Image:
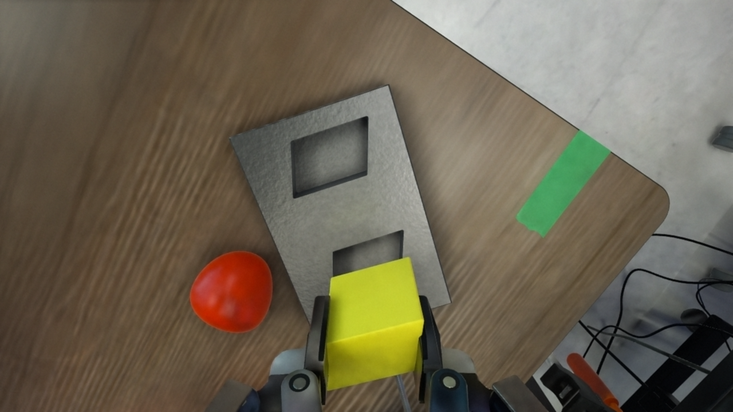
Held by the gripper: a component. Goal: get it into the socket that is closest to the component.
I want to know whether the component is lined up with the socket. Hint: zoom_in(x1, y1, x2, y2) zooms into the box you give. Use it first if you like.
zoom_in(280, 200, 480, 400)
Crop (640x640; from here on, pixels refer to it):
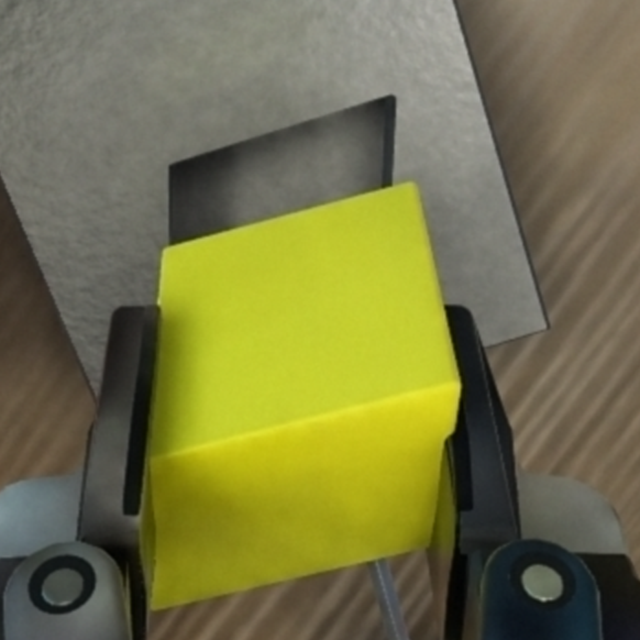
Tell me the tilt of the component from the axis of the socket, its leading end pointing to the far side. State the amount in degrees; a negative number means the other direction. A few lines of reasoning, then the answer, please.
If it were straight, the component would be seen about 30° from end-on
It's seen about 41° from end-on
Its back end leans 41 - 30 = 11° to the far side, so its leading end points to the near side
Final answer: -11
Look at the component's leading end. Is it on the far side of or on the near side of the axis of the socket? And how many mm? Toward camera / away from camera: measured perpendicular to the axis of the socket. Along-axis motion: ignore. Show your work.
Leading end at [285, 286], socket at [280, 209]
Gap along the axis ≈ 25.8 mm
Pushed straight in, it lands at [277, 211]
Its miss has a component of 1.6 px to the far side
Scale that way ≈ 5.23 px/mm
Offset = 1.6 / 5.23 = 0.3 mm
Final answer: 0.3 mm to the far side
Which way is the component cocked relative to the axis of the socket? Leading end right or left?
Right
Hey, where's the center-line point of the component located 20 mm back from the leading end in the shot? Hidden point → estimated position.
[289, 383]
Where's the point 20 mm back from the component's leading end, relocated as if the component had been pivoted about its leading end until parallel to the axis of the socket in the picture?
[292, 360]
